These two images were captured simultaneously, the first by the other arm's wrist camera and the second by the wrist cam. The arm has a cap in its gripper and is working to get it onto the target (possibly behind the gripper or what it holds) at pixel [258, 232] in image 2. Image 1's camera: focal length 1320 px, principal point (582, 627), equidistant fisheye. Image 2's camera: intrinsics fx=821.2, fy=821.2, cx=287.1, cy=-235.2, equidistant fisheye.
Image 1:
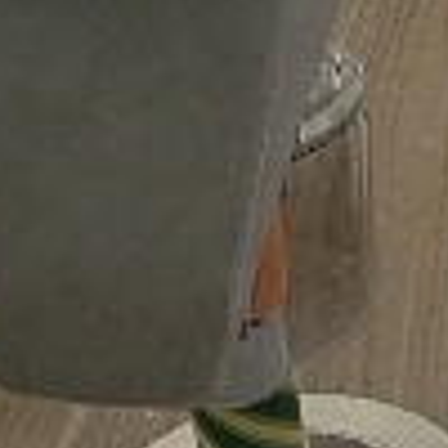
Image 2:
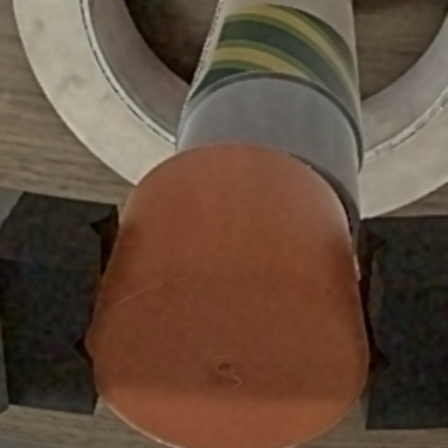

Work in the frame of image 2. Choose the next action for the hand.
Swing the cap's rear end 3° left and 6° away from the camera, pivoting on its leading end. Move the cap 2.7 mm right. Then push it straight on.

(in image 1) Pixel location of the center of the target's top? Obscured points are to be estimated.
(223, 306)

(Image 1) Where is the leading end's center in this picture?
(226, 290)

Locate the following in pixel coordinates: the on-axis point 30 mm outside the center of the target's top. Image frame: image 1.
(201, 191)

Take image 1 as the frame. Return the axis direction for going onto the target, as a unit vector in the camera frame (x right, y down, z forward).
[-0.01, 0.65, 0.76]

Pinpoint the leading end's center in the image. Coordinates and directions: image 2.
(234, 239)

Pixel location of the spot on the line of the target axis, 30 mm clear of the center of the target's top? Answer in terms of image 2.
(234, 418)

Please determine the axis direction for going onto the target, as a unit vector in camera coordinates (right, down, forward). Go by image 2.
[0.04, -0.09, 1.00]

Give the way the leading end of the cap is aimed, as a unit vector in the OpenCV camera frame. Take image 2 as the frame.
[-0.02, 0.00, 1.00]

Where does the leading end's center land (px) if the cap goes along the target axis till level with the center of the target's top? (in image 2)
(236, 227)

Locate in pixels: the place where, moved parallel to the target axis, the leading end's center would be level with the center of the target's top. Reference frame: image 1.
(228, 299)

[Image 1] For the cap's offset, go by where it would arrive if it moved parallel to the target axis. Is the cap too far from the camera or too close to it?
Too far from the camera, by 2.3 mm.

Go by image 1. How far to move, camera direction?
2.3 mm toward the camera.
